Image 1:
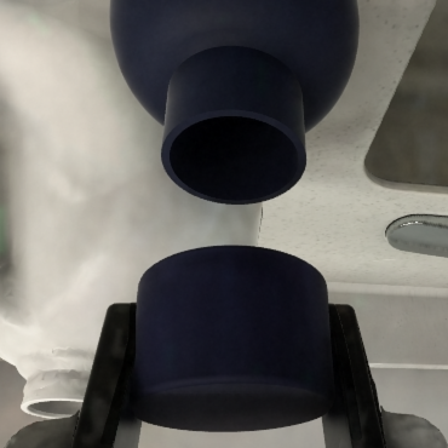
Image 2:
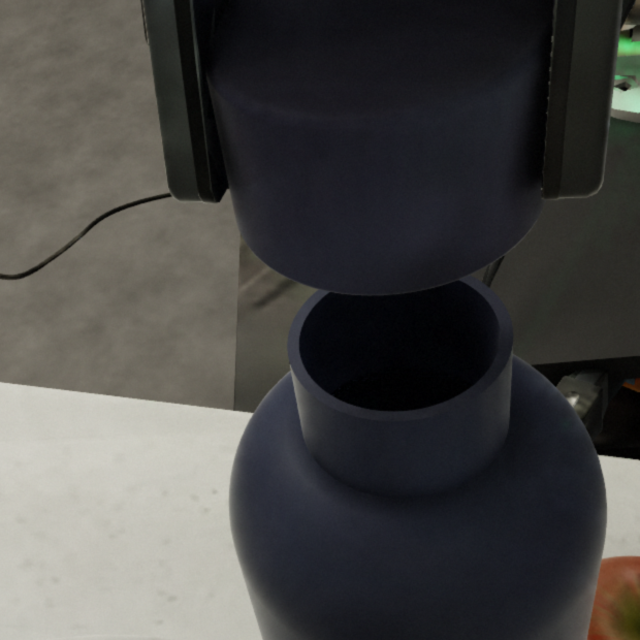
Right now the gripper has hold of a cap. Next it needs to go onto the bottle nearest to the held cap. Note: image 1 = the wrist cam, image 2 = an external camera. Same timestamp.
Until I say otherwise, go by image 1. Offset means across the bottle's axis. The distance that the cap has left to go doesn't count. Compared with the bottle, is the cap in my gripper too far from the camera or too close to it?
It's too far from the camera.

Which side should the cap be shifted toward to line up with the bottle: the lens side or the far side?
the lens side

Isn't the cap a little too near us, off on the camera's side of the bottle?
No
